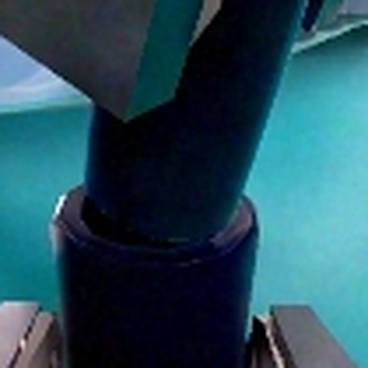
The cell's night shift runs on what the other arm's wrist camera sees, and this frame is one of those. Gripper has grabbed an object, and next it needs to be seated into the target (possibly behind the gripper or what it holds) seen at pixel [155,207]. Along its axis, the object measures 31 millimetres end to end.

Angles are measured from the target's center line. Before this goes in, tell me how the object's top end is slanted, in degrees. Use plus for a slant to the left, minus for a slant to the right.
-10.3°
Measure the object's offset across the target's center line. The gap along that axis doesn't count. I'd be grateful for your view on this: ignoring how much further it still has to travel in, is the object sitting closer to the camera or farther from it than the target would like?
closer
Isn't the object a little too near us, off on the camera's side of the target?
Yes
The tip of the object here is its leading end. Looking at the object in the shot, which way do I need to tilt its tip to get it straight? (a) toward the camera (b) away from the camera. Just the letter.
a
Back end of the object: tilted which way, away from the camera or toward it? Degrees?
Toward the camera, 7.0°
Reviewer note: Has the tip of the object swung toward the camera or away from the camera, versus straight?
The tip has swung 7.0° away from the camera.
